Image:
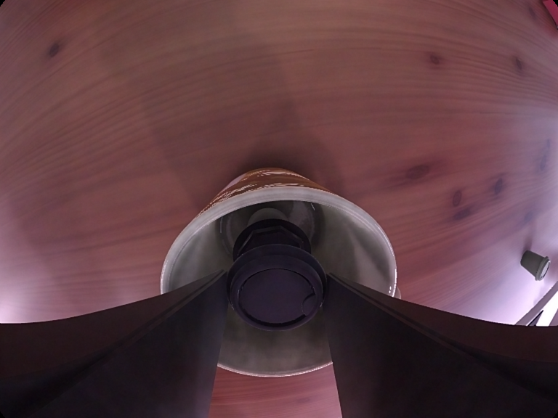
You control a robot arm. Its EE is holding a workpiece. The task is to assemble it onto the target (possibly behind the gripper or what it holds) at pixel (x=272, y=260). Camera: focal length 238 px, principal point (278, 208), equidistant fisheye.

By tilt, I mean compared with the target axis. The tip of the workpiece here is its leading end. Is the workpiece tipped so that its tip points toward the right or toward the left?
Its tip points toward the right.

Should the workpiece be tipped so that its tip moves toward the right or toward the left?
Its tip should move toward the left.
